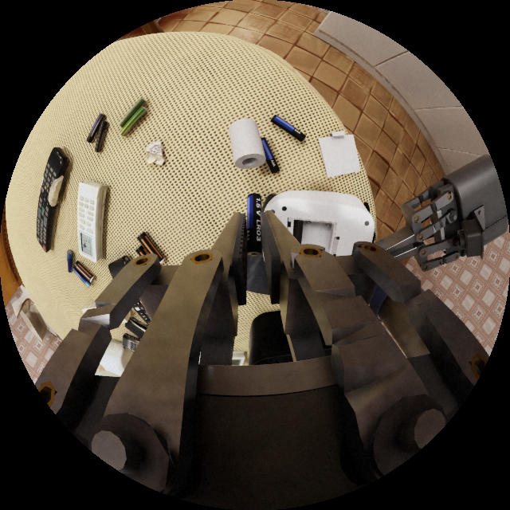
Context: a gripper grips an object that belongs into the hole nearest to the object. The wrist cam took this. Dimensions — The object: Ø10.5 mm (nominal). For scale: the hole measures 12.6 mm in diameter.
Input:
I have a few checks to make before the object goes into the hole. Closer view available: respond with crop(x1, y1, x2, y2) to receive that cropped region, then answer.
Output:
crop(180, 130, 320, 270)
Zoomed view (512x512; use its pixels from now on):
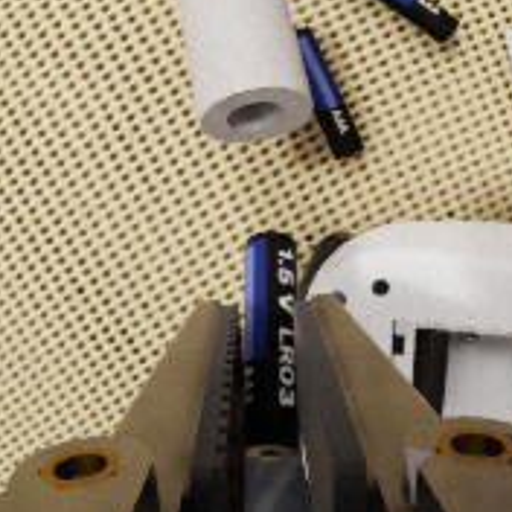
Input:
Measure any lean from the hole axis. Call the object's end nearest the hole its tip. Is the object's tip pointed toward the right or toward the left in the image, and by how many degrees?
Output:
Toward the right, 9°
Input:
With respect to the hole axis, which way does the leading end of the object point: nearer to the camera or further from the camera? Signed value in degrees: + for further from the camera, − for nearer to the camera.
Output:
+15
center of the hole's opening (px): (256, 116)
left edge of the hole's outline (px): (227, 122)
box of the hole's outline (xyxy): [227, 101, 285, 131]
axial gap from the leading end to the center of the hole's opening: 3.0 cm
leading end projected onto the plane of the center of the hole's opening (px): (245, 117)
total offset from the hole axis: 0.2 cm
